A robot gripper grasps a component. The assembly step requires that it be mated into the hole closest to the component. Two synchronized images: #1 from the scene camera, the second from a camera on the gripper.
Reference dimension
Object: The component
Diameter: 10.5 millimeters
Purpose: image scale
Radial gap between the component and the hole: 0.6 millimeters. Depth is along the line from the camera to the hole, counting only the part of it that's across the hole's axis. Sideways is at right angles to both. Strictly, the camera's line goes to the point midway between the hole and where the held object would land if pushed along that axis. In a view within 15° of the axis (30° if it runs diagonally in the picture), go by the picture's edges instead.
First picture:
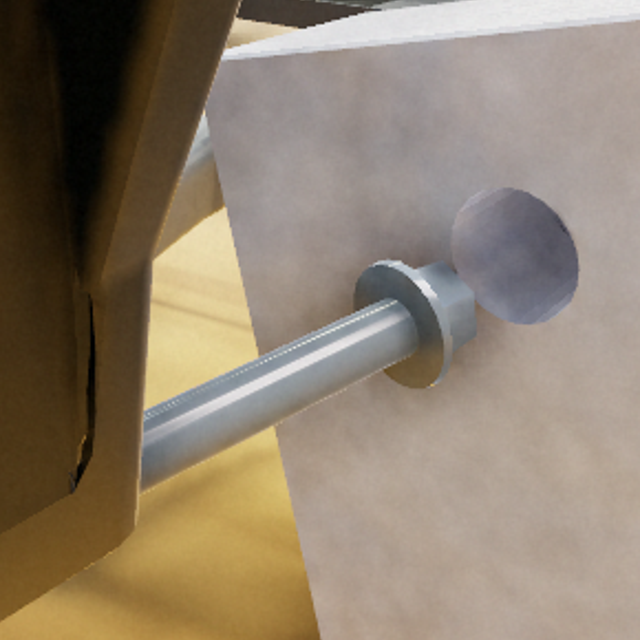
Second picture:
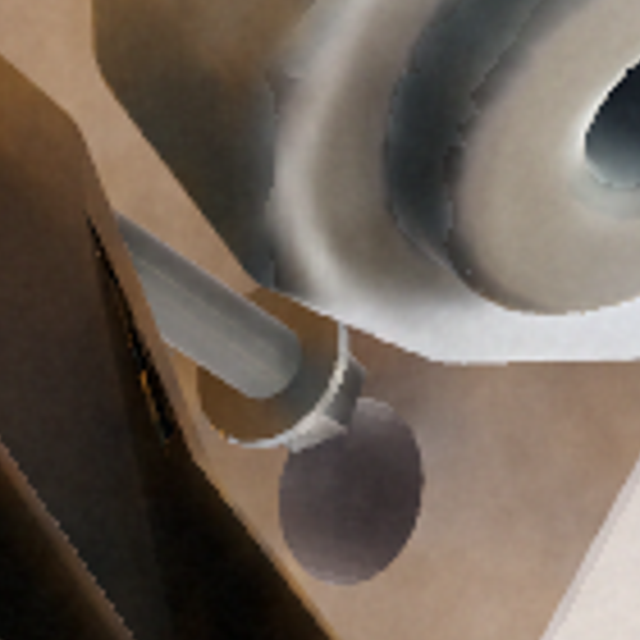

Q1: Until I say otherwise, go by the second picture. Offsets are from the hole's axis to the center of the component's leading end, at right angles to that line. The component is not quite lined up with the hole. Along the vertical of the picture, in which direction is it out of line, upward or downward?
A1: Upward
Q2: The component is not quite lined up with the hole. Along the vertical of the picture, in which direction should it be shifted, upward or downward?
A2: Downward
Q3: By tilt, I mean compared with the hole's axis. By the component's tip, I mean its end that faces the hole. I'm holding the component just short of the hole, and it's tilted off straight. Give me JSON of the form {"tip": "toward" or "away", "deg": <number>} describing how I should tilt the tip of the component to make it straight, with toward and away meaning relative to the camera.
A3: {"tip": "toward", "deg": 4.0}
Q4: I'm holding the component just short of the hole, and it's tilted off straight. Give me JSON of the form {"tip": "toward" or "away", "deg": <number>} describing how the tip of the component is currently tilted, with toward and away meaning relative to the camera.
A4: {"tip": "away", "deg": 4.0}
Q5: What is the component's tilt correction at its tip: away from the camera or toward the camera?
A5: The tip needs 4.0° toward the camera.
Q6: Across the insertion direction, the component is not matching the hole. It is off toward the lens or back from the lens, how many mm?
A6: Back from the lens, 1 mm.
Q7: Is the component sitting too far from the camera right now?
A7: Yes
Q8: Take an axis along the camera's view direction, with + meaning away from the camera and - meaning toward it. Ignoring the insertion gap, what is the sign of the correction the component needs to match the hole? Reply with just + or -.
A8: -
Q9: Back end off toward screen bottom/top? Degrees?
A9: Toward screen top, 11.8°
